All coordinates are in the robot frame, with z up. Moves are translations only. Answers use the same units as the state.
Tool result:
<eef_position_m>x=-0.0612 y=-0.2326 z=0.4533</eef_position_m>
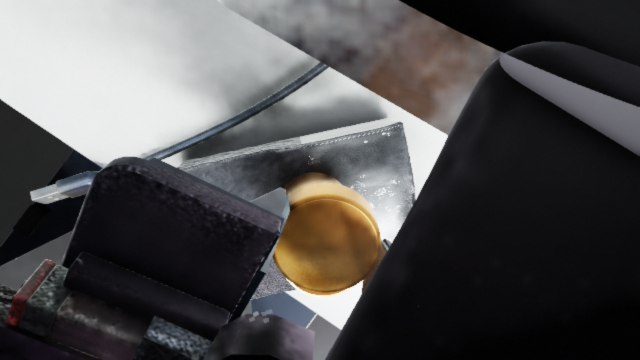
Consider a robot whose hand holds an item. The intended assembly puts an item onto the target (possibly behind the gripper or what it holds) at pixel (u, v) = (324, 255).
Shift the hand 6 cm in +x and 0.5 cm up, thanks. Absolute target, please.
x=-0.0012 y=-0.2326 z=0.4583
